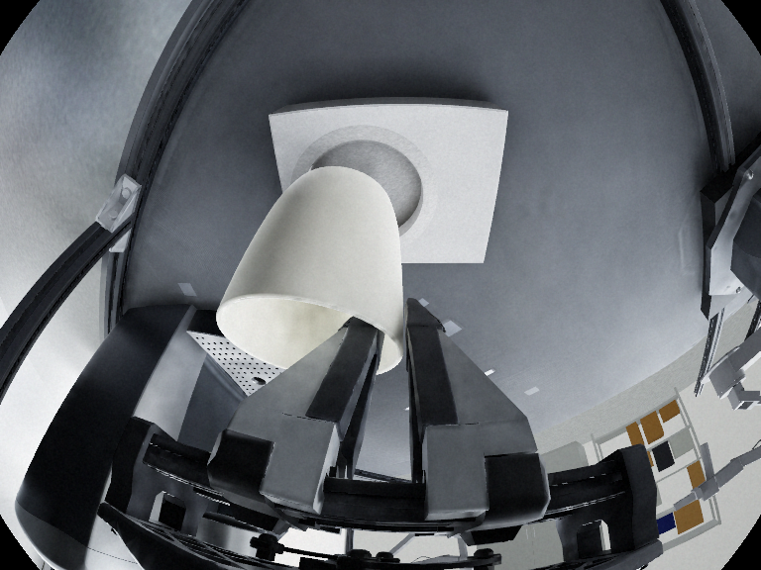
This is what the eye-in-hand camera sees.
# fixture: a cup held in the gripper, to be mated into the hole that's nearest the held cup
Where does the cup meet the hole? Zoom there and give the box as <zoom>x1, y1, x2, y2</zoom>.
<zoom>180, 50, 520, 390</zoom>
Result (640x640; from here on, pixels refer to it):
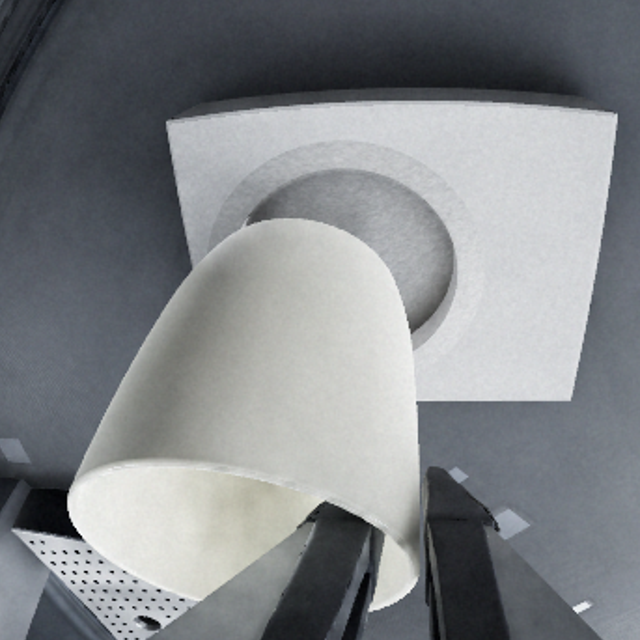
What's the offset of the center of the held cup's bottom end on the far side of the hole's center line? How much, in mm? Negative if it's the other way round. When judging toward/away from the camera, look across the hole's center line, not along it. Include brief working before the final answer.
Leading end at (300, 296), hole at (343, 277)
Gap along the axis ≈ 6.7 mm
Pushed straight in, it lands at (303, 286)
Its miss has a component of 17.3 px away from the camera
Scale that way ≈ 2.82 px/mm
Offset = 17.3 / 2.82 = 6.1 mm
Answer: 6.1
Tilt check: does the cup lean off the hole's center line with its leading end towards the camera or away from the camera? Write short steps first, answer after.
If it were straight, the cup would be seen about 28° from end-on
It's seen about 42° from end-on
Its back end leans 42 - 28 = 14° away from the camera, so its leading end points towards the camera
Answer: towards
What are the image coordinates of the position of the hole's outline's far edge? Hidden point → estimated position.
(322, 368)
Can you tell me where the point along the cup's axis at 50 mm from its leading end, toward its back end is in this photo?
(267, 426)
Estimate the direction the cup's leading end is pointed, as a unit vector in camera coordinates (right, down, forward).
[0.08, -0.82, 0.57]
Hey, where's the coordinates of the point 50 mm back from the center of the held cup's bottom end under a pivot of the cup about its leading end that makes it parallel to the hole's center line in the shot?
(274, 393)
